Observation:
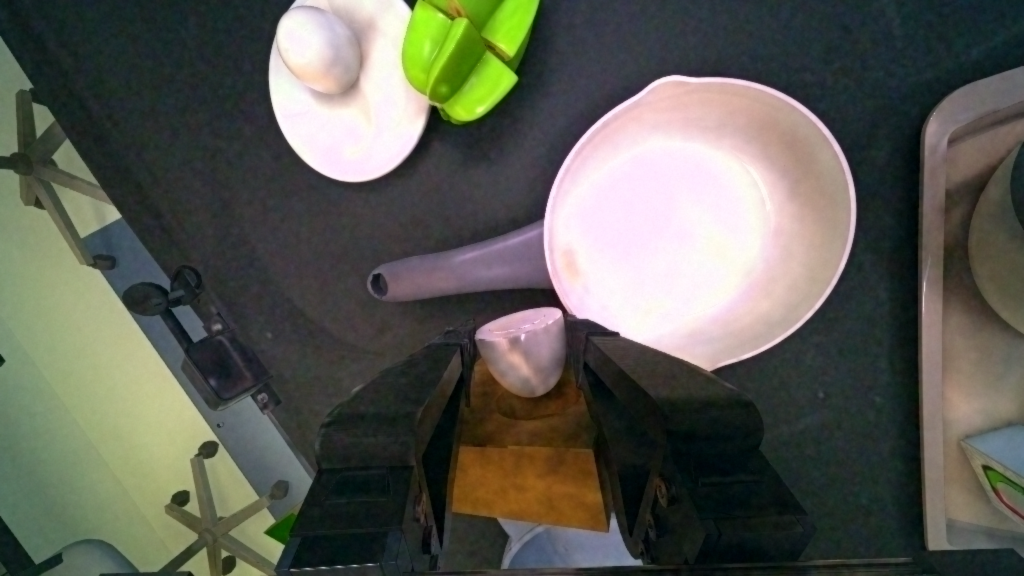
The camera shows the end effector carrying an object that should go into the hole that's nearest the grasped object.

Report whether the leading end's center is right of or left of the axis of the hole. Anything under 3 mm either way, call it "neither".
neither

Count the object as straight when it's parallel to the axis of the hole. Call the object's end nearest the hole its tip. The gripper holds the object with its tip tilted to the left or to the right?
The tip is tilted to the right.

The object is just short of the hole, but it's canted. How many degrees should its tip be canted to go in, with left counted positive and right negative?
+3.9°

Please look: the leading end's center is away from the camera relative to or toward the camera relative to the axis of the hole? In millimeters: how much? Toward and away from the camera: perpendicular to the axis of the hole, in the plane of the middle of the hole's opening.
2 mm toward
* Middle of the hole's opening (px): [538, 395]
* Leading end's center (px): [537, 392]
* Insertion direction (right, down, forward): [0.21, 0.97, 0.14]
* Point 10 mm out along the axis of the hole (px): [533, 373]
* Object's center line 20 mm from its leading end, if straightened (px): [527, 346]
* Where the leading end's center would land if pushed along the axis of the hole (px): [538, 397]
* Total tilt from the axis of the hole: 3.9°
